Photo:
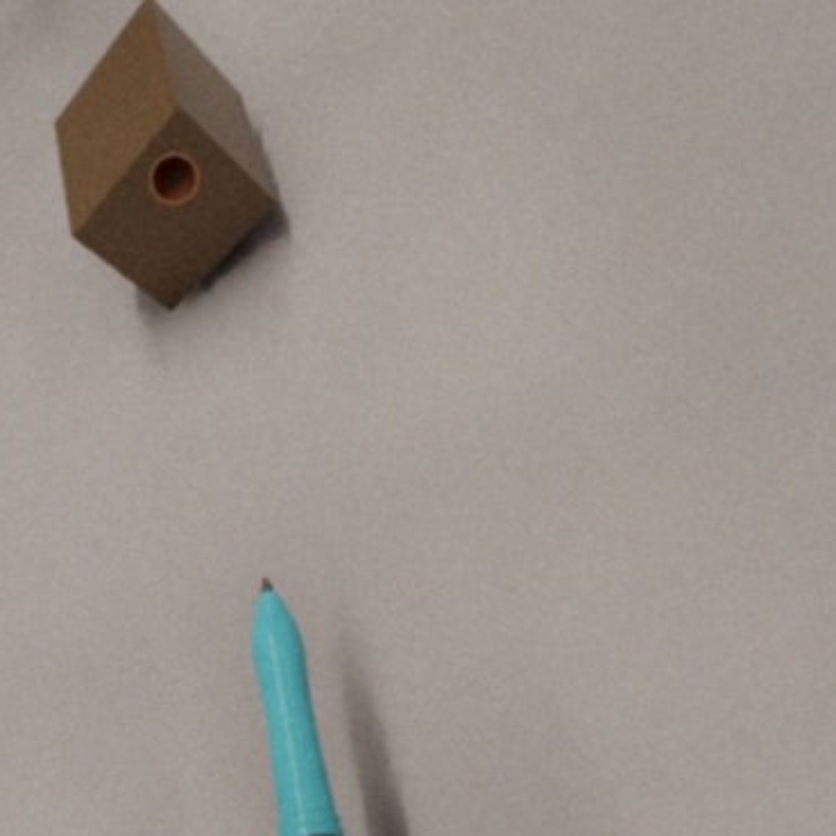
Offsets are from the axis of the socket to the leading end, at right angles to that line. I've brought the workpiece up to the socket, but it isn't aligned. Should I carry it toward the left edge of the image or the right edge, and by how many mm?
The right edge, 1 mm
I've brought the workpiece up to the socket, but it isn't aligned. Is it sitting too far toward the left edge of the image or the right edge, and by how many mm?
The left edge, 1 mm
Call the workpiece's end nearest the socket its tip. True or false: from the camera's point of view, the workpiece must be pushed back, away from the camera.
True
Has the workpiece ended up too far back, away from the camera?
No
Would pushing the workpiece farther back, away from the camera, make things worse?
No
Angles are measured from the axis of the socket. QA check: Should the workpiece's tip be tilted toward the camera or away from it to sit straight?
The tip should be tilted 4° toward the camera.
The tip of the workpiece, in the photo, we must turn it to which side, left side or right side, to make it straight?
left
